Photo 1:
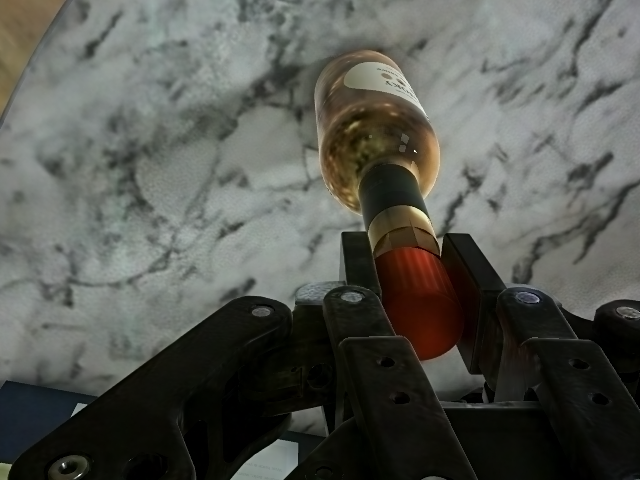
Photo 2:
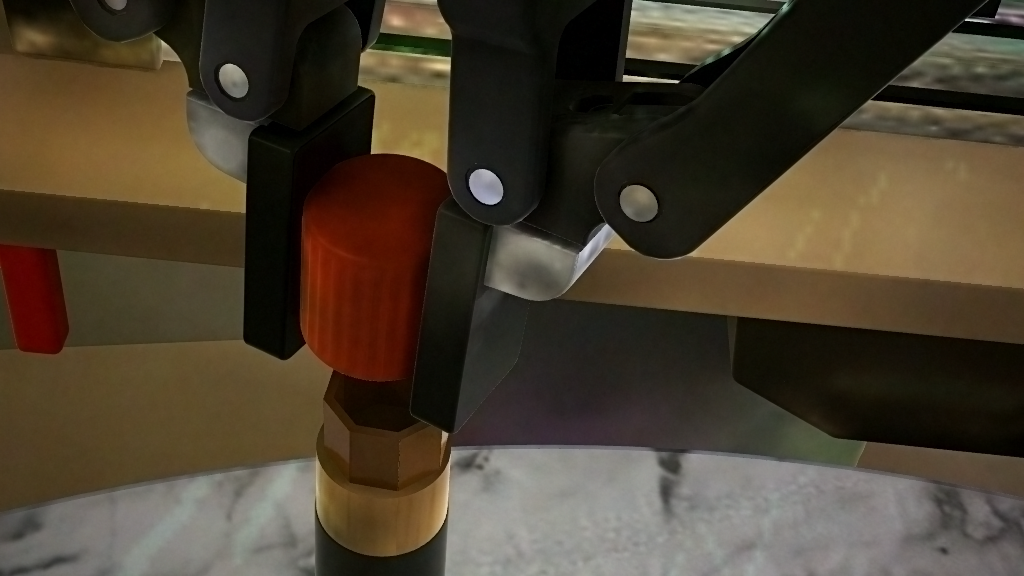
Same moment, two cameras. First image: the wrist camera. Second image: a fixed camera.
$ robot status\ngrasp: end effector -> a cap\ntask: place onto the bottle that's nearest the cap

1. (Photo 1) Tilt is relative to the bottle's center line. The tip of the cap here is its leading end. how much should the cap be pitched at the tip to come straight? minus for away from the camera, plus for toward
-2.6°

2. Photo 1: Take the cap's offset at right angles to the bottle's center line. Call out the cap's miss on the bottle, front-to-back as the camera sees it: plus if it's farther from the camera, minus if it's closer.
-4.6 mm

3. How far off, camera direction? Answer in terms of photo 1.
4.6 mm too close to the camera.

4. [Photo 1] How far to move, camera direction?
4.6 mm away from the camera.

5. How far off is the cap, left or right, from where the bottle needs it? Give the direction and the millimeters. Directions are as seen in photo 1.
2.5 mm left
